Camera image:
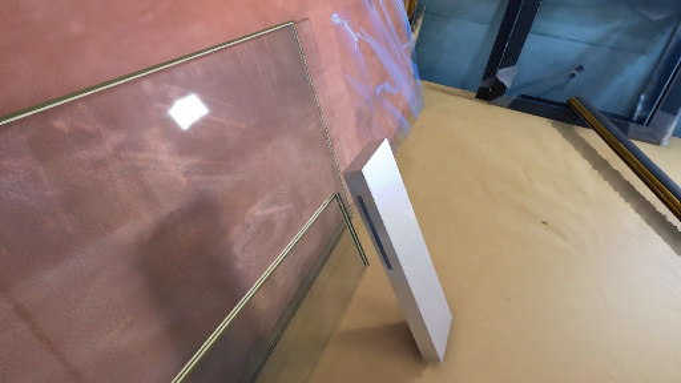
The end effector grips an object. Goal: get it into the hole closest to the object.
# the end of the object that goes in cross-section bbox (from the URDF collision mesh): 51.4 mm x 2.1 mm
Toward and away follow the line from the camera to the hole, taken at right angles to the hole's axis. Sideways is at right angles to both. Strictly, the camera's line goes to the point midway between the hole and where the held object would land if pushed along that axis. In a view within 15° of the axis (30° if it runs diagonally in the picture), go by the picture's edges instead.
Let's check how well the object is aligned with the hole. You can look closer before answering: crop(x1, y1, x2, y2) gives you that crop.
crop(190, 53, 520, 383)
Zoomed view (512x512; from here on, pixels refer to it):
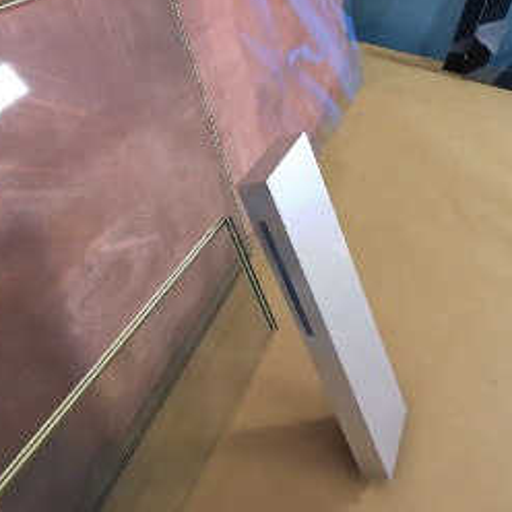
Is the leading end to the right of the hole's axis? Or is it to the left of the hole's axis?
left
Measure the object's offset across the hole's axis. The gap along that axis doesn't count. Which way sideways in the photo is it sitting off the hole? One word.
left
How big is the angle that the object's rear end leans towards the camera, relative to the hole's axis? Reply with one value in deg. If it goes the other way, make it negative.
+1
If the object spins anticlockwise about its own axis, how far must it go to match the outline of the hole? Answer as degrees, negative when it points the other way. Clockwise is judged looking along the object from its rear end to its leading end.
0
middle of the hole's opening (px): [287, 281]
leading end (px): [253, 273]
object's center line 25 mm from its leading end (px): [224, 318]
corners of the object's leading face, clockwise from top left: [224, 214], [229, 214], [279, 326], [274, 326]
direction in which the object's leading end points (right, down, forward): [0.41, -0.51, 0.75]
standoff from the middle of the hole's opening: 4 mm
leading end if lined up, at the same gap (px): [284, 287]
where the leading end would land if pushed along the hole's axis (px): [257, 267]
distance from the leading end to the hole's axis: 12 mm
